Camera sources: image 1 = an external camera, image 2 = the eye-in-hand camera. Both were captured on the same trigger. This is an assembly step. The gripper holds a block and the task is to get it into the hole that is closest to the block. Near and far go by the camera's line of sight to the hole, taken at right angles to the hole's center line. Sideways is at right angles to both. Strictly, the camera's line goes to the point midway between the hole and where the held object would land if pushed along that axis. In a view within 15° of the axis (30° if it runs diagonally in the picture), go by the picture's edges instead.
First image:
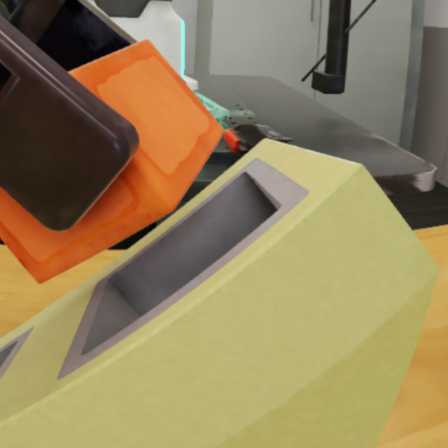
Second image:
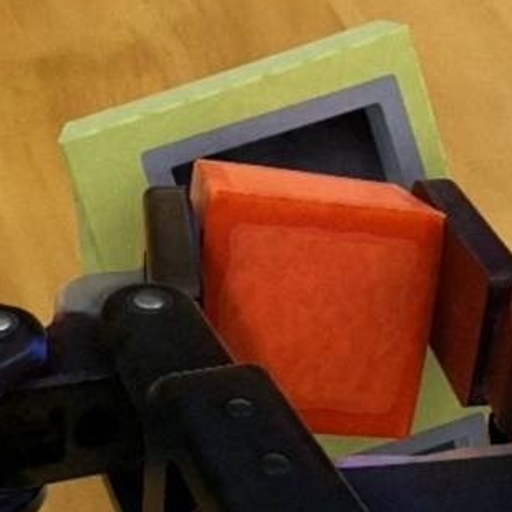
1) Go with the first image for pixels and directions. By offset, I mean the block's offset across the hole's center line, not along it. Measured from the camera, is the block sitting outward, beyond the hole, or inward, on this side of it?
Outward
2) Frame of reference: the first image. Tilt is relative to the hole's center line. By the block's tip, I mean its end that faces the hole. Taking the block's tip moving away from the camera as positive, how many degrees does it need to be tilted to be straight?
-3°
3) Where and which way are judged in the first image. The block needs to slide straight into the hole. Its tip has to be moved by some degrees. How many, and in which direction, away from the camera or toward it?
3 degrees, toward the camera.
